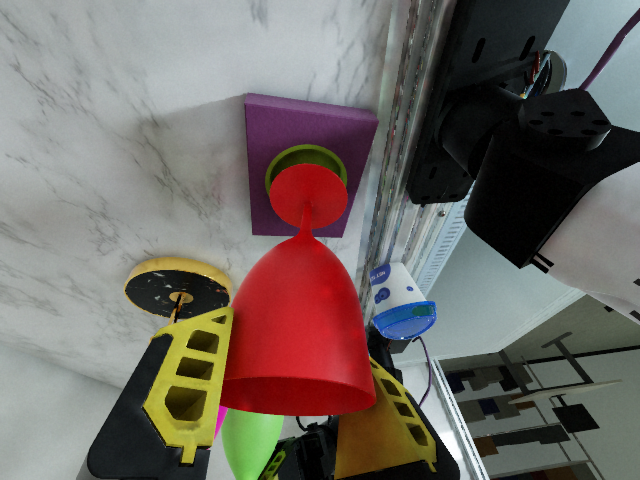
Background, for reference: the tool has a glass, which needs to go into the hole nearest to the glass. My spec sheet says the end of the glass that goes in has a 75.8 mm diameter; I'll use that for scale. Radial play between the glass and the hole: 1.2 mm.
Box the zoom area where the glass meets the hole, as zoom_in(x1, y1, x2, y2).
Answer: zoom_in(140, 90, 530, 480)
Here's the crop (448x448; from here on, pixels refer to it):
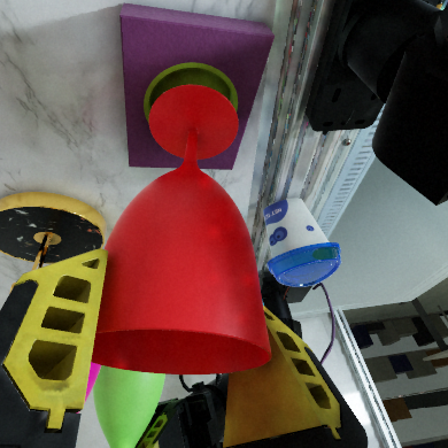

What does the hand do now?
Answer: Swing the glass's rear end 8° right, pivoting on its leading end. Move the glass 0.9 mm farther from the camera. Then guide it straight in.
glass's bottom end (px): (193, 125)
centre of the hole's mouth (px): (191, 108)
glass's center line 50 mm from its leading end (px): (189, 166)
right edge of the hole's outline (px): (233, 103)
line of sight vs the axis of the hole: 33°
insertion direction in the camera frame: [-0.12, -0.72, 0.69]
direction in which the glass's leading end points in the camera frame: [0.03, -0.71, 0.70]
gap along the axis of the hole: 27.3 mm
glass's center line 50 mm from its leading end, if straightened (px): (199, 166)
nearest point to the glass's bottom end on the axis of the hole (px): (194, 126)
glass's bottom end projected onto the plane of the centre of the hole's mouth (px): (191, 107)
